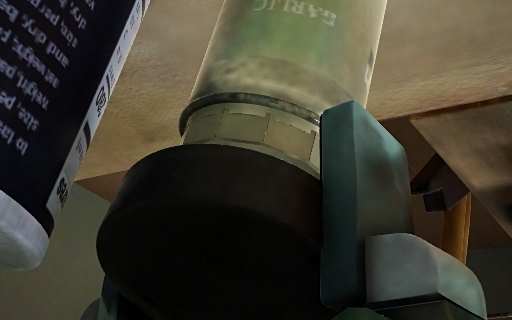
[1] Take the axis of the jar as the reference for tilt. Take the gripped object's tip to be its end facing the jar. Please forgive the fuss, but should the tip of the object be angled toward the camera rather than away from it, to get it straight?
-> Yes
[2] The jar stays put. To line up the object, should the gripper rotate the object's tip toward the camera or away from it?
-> Rotate the tip 16.0° toward the camera.
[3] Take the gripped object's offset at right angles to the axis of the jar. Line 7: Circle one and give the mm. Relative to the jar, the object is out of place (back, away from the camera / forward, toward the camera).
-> Forward, toward the camera, 28.8 mm
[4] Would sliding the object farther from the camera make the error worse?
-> No
